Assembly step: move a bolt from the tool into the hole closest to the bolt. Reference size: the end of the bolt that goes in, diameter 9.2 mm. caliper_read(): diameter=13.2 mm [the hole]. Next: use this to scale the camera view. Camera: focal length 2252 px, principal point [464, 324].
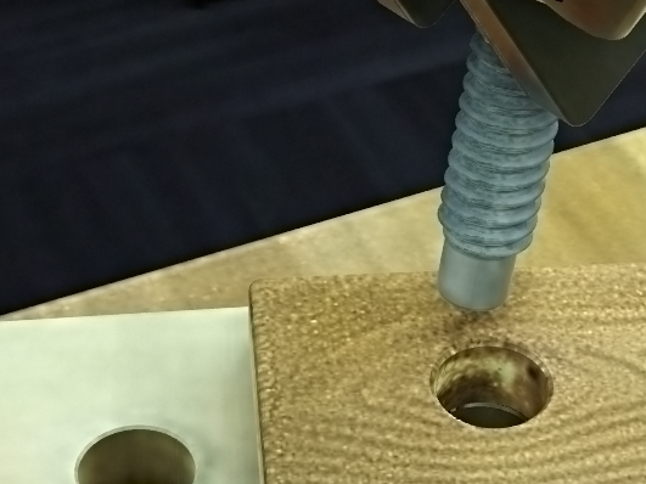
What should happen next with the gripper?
Swing the bolt's upper end 6° left and 9° closer to the camera, pivoting on its bottom. Shift the bolt 3 mm right and 10 mm closer to the camera. Then slide it straight in.

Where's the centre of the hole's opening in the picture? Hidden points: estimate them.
[491, 383]

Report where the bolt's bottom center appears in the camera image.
[471, 292]

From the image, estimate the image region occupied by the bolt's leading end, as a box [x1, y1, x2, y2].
[435, 271, 507, 313]

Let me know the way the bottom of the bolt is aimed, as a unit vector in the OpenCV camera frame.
[-0.17, 0.81, 0.57]

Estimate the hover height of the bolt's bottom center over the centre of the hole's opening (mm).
5

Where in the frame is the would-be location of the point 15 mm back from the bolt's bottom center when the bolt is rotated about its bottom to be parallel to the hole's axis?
[479, 193]

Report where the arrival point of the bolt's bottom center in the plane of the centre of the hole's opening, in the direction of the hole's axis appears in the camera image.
[468, 321]

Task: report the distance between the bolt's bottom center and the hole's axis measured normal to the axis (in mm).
10
